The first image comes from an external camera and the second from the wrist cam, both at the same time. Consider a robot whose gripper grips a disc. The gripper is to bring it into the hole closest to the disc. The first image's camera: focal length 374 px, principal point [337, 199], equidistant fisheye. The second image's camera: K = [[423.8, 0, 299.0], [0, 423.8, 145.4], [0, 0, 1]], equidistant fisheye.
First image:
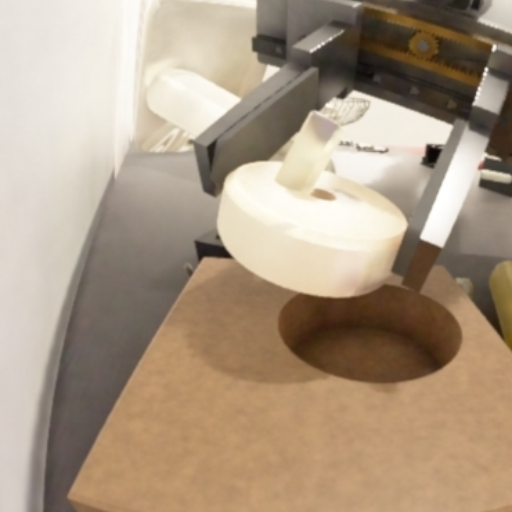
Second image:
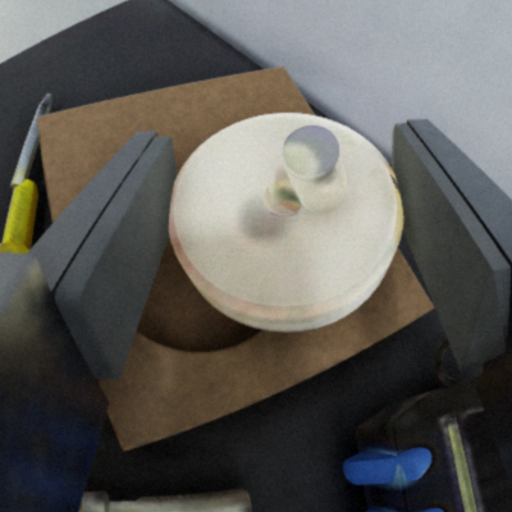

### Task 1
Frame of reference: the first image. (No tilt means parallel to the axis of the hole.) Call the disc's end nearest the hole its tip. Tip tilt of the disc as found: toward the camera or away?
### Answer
As found, the tip is tilted 5.2° away from the camera.
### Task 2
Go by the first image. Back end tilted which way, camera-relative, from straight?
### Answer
Toward the camera.
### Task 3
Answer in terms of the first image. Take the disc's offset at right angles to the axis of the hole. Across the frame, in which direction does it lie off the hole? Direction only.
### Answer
left
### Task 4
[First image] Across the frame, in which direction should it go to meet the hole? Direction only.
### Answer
right
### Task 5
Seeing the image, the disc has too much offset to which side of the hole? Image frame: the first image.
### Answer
The left
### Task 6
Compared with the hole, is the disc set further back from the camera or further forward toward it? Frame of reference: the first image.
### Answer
Further back
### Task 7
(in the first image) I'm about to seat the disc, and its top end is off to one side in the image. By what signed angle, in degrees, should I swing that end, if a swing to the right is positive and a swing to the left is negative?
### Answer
-13.2°
